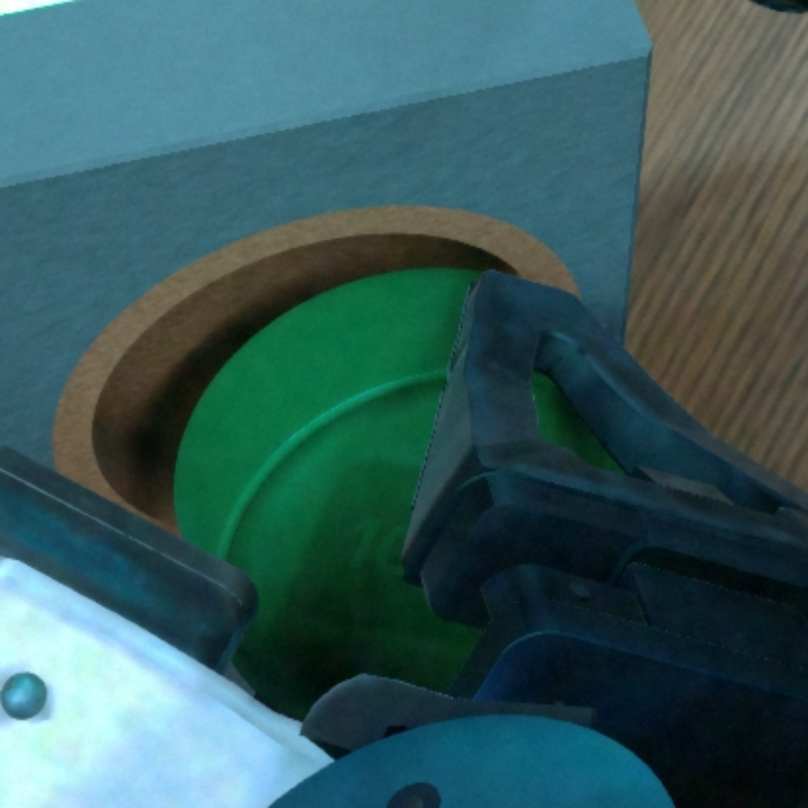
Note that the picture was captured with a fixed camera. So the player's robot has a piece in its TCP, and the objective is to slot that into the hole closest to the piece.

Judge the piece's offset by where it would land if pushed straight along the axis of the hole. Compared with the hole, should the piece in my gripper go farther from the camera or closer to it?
It should go closer to the camera.
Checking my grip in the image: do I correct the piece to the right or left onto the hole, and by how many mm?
Left, 7.4 mm
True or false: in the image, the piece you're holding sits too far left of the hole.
False
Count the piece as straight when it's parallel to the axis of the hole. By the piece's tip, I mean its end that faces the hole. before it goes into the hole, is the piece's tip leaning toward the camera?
no
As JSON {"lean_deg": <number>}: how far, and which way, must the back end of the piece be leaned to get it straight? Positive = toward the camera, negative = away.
{"lean_deg": -16}
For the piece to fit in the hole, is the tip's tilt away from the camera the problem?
Yes
